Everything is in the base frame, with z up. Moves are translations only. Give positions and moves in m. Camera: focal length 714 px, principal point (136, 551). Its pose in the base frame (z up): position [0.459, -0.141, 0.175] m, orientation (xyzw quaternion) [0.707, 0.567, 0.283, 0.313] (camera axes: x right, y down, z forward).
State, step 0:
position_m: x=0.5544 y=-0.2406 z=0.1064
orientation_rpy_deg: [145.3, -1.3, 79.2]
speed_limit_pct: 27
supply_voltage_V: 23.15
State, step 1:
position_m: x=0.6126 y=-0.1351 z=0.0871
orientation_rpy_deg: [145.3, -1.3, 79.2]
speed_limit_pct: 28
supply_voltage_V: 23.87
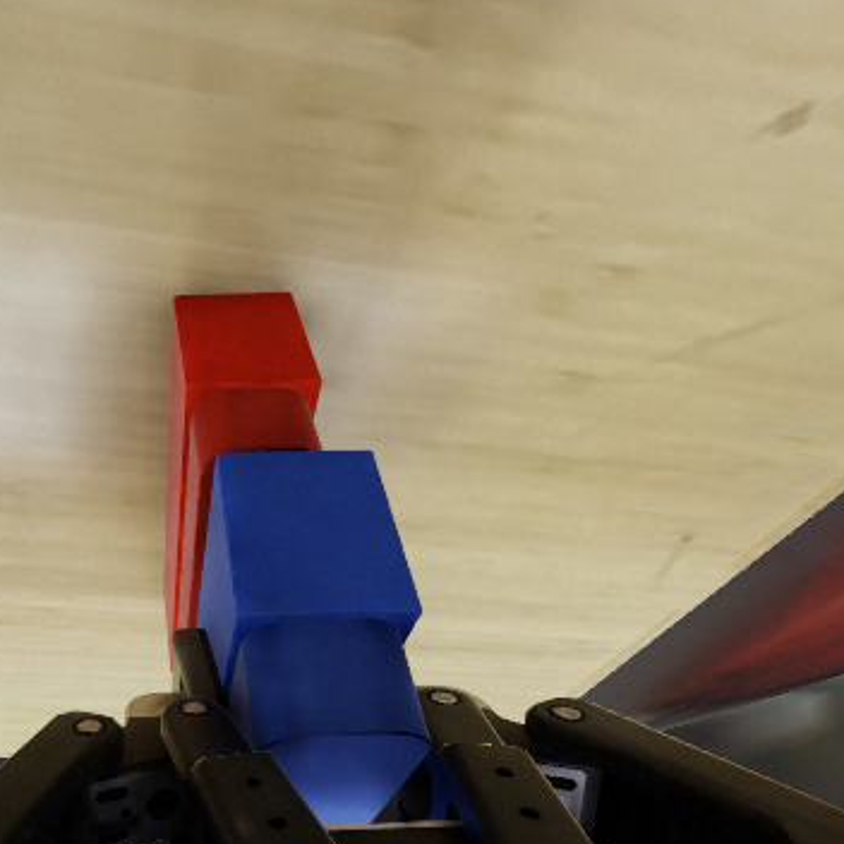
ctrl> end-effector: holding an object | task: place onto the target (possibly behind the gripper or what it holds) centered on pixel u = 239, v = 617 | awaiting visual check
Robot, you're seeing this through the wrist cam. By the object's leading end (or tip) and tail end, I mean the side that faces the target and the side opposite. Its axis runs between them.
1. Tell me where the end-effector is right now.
x=0.6126 y=-0.1351 z=0.0871
